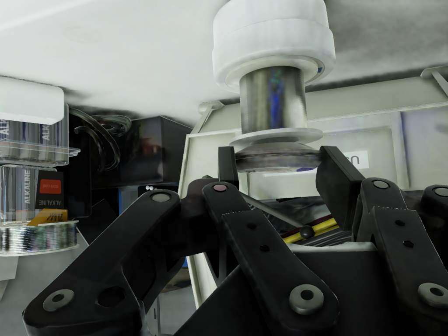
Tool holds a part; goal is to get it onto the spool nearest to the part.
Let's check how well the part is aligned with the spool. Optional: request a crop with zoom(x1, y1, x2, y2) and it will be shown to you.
zoom(190, 50, 380, 240)
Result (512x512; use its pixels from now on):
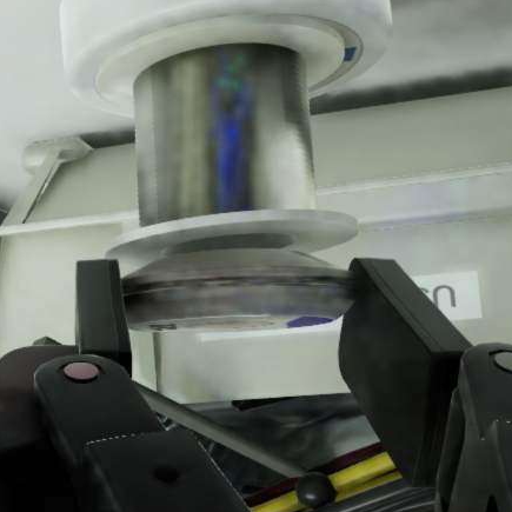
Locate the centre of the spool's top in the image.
(227, 247)
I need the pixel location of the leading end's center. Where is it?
(229, 260)
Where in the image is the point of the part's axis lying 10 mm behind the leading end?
(231, 317)
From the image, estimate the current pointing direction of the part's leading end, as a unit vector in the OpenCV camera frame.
[-0.03, -1.00, 0.09]
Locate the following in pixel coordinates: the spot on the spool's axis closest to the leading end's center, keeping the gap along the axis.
(228, 257)
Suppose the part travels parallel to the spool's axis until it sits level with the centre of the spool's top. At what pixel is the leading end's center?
(228, 250)
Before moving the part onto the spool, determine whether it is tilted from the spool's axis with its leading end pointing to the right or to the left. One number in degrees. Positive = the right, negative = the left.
1.8
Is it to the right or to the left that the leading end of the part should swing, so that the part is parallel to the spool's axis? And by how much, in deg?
left, 1.8 degrees
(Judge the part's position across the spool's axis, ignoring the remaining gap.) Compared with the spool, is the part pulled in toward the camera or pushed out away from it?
Pushed out
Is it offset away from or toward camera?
Away
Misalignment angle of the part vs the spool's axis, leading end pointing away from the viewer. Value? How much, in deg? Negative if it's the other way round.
-0.6
